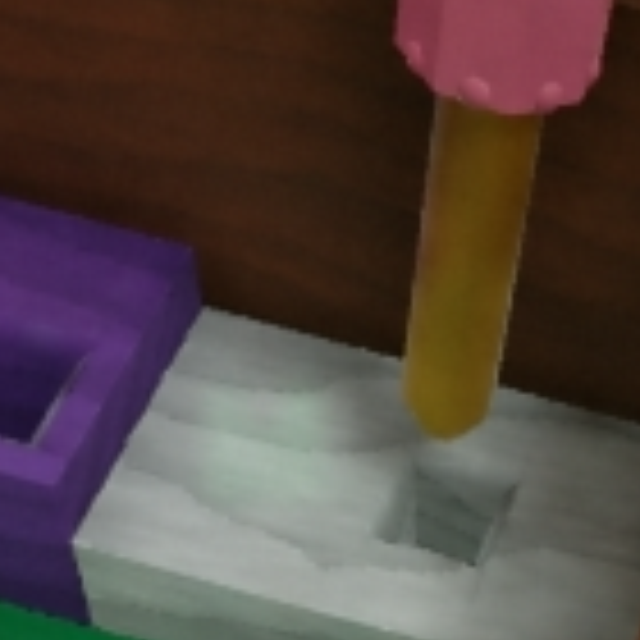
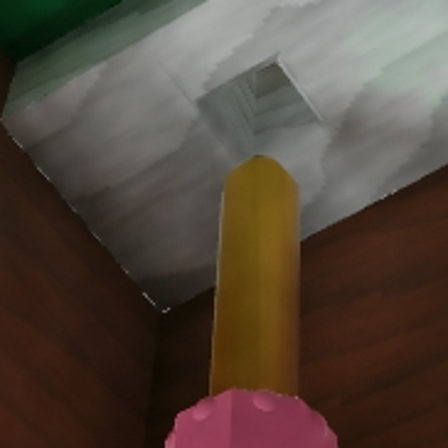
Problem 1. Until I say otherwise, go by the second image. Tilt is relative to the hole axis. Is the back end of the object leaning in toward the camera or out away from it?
away
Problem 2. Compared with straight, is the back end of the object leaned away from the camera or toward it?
Away from the camera
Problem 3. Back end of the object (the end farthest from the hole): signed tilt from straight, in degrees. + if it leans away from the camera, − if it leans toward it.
7°
